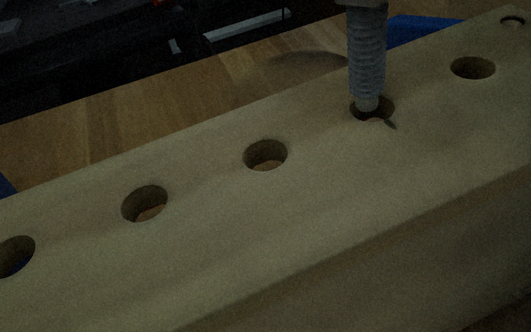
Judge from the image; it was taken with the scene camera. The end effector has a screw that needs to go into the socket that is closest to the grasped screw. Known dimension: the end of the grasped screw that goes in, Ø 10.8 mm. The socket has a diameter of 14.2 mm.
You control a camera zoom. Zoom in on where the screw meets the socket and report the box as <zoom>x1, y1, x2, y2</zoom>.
<zoom>290, 0, 460, 170</zoom>
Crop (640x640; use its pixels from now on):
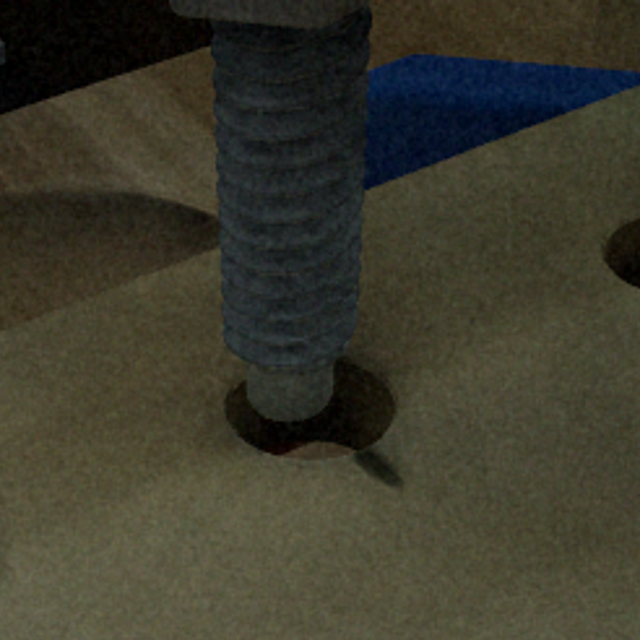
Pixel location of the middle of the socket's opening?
[310, 404]
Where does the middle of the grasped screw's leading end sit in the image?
[289, 395]
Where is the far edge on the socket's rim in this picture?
[312, 355]
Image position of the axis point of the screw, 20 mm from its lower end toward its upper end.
[289, 208]
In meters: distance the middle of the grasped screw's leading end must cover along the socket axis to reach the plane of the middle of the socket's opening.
0.003 m
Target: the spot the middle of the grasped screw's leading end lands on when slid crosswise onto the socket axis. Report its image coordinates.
[311, 381]
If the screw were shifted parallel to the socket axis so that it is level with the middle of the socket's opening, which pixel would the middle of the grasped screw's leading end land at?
[288, 418]
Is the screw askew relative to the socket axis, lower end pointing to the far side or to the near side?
far side
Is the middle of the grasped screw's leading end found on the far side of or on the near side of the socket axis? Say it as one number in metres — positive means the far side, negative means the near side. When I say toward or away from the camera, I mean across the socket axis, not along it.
-0.002
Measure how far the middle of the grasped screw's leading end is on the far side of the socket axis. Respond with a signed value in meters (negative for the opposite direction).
-0.002
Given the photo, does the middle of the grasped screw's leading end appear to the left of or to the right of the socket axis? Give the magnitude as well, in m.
0.002 m left
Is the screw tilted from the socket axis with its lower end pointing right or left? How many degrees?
1° right
